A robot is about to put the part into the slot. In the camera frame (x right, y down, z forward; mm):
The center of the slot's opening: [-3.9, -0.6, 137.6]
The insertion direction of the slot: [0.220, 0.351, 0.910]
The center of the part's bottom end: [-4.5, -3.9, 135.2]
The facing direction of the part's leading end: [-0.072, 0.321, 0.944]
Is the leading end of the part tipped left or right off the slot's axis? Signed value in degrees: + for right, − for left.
-17
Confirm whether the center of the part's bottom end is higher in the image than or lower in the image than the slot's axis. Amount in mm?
Higher, 2 mm
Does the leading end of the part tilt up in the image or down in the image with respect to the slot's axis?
Up
